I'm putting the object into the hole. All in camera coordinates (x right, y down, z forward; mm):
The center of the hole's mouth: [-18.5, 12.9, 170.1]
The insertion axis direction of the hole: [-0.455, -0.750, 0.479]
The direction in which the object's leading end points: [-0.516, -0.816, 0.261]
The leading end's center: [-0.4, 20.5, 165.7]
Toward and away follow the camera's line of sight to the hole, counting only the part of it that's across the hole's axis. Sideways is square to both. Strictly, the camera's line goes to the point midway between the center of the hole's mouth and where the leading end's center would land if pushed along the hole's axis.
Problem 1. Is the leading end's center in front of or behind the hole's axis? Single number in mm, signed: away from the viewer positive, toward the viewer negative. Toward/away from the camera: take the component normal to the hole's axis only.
2.4
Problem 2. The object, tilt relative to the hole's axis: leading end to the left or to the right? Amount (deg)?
2.5° left
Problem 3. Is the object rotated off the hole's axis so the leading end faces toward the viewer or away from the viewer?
Toward
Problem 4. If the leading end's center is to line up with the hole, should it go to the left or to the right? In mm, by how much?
11.9 mm left
